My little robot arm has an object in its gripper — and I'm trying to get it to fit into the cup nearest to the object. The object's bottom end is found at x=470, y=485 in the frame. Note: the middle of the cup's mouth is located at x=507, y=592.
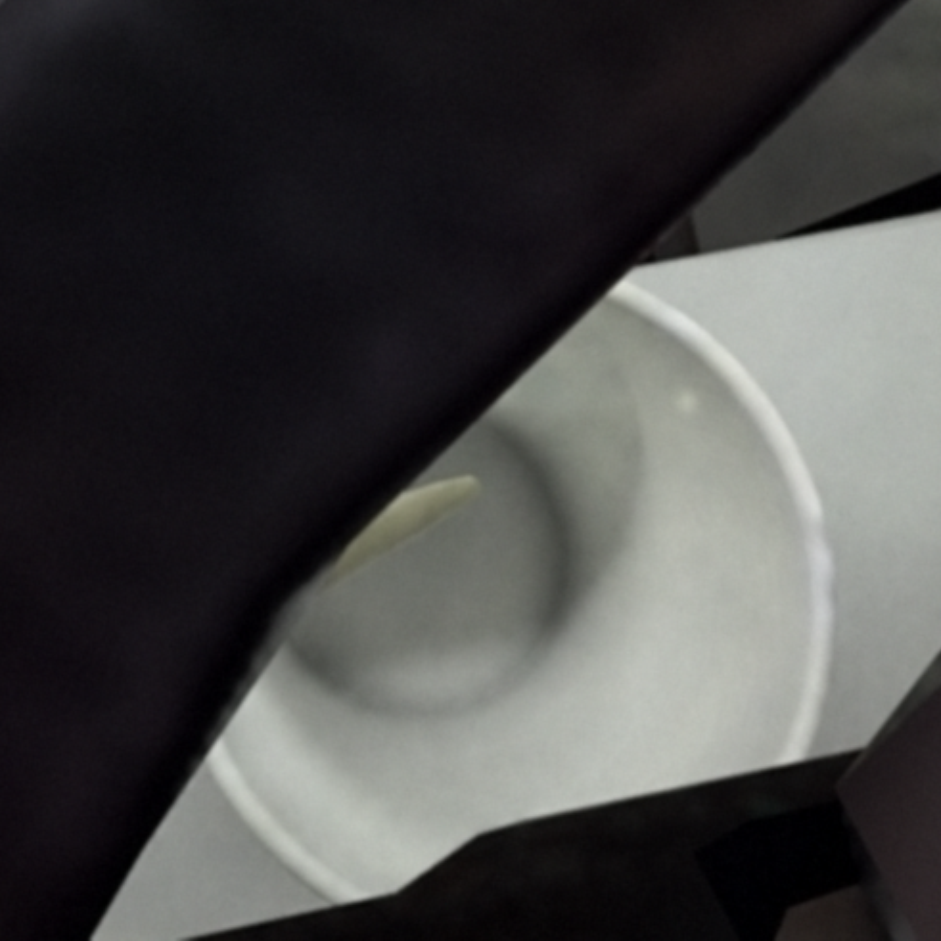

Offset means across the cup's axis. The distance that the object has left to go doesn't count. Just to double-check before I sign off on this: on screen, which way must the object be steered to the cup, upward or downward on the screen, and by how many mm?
Downward, 13.6 mm
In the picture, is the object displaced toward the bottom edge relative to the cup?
No
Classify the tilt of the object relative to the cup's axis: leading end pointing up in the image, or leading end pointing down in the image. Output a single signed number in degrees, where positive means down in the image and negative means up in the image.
-9.2
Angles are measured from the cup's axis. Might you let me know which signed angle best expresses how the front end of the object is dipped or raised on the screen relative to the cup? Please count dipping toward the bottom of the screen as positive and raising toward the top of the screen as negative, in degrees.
-9.2°
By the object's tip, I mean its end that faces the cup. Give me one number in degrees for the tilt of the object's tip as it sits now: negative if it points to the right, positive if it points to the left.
-22.1°
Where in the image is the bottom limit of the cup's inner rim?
x=513, y=934
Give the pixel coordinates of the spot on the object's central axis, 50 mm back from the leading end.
x=356, y=568
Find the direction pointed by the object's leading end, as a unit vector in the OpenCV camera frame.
[0.30, 0.06, 0.95]
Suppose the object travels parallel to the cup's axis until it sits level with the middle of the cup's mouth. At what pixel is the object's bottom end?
x=465, y=485
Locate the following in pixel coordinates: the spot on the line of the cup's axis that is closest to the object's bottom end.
x=513, y=594
